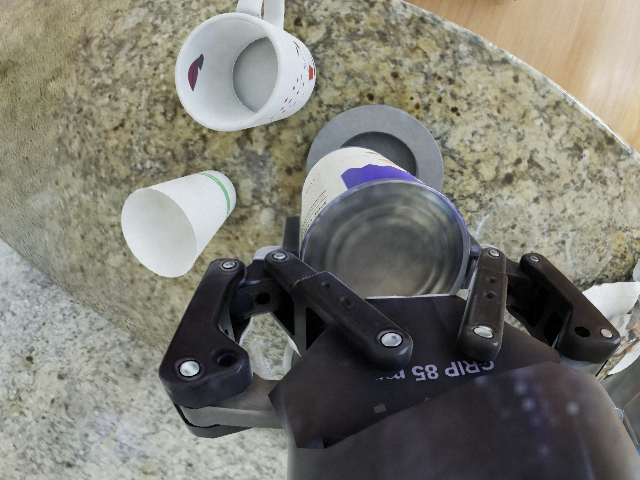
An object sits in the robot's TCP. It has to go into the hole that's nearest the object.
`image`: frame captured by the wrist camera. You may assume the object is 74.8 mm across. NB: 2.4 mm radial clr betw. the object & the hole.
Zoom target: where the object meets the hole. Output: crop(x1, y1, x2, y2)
crop(230, 30, 480, 280)
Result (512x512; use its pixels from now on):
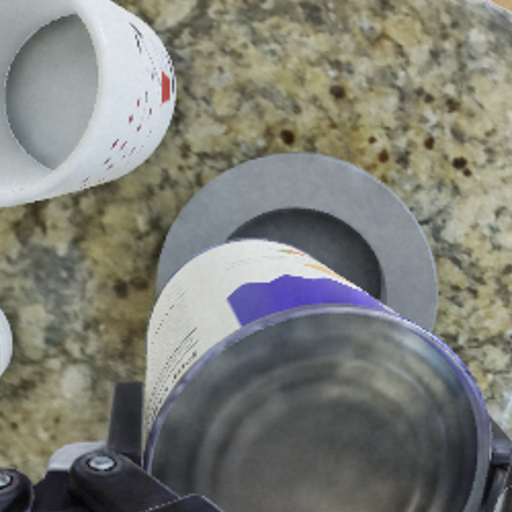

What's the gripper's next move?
Swing the object's back end 13° left and 3° down in the image, pivoting on its leading end. Move the object 14 mm right and 2 mm up in the image. Then guide it straight in.

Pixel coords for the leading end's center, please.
[251, 342]

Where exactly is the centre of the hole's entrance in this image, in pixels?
[296, 297]

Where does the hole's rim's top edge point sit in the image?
[300, 207]

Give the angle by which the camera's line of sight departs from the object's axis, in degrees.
17°

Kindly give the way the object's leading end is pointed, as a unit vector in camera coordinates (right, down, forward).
[-0.04, -0.39, 0.92]

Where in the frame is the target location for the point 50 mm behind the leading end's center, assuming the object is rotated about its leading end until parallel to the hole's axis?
[234, 395]

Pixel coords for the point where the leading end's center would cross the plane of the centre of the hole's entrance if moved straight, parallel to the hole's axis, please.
[264, 300]
